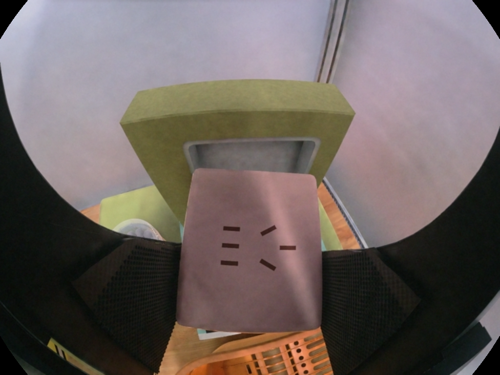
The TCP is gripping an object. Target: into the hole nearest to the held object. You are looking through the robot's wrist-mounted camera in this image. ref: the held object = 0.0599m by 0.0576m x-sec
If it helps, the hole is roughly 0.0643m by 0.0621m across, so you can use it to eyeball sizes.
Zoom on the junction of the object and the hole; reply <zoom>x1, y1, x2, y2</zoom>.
<zoom>90, 110, 350, 370</zoom>
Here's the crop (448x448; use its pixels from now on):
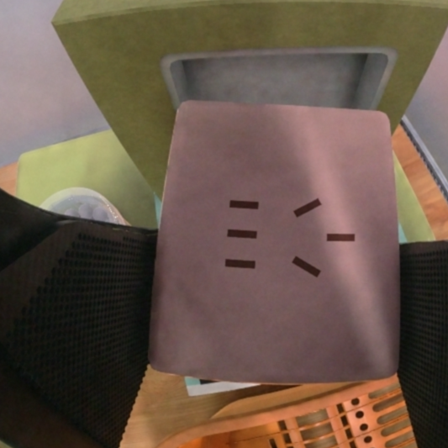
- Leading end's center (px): (280, 143)
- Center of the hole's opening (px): (278, 118)
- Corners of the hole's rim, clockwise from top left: (166, 60), (391, 53), (350, 156), (200, 164)
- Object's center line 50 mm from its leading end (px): (274, 293)
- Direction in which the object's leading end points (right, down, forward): [0.04, -0.90, 0.43]
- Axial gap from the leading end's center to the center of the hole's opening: 7.7 mm
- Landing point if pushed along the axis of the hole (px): (278, 124)

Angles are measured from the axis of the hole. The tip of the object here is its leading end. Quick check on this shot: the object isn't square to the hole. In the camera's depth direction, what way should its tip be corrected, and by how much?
Away from the camera, 7.0°

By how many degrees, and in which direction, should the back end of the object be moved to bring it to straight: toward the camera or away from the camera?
7.0°, toward the camera

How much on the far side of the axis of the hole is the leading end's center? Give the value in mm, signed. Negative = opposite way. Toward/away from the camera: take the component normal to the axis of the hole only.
3.7

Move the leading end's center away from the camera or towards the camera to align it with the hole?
Towards

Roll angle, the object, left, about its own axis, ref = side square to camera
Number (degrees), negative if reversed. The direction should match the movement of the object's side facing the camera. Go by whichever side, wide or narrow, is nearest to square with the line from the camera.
-2.1

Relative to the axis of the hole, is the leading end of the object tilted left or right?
Right
